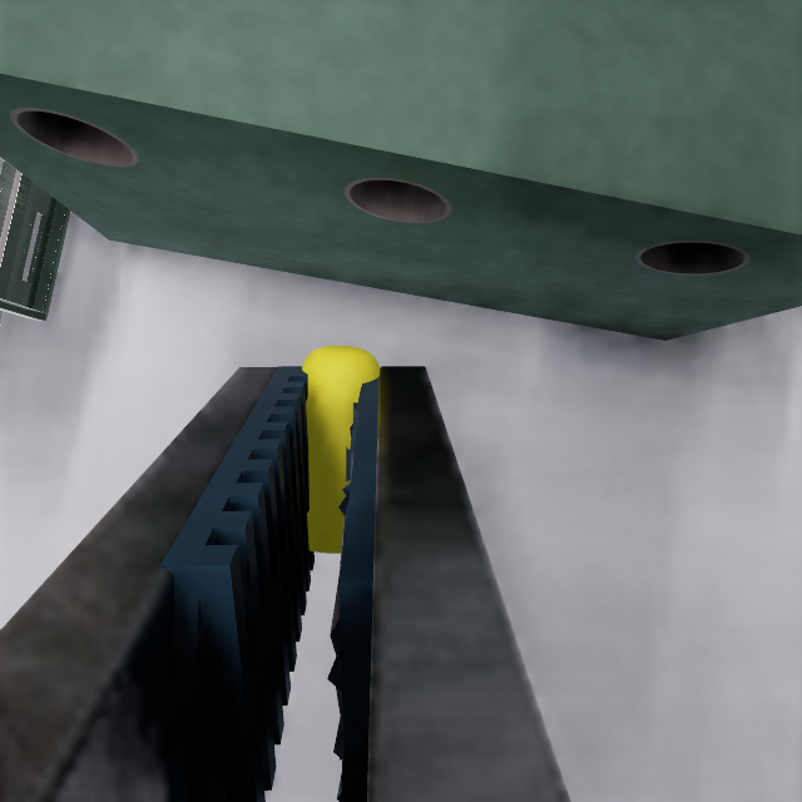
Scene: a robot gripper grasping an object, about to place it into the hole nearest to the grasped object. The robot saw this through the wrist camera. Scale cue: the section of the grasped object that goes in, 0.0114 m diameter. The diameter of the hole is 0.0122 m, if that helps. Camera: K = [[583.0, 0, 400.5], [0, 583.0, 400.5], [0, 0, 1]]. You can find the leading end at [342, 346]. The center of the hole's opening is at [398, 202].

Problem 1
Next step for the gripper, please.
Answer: Swing the object's back end 7 degrees left and 13 degrees to the near side, pivoting on its leading end. Move the object 3.9 mm right. Then slide it straight in.

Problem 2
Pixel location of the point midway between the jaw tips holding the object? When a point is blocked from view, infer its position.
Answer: [335, 455]

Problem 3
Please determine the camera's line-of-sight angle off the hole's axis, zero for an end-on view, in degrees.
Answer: 69 degrees

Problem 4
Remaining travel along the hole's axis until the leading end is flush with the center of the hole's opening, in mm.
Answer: 19.1 mm

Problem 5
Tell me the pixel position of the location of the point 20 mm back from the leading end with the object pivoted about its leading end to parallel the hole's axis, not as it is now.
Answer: [315, 509]

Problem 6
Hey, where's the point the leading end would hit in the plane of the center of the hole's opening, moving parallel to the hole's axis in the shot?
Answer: [367, 194]
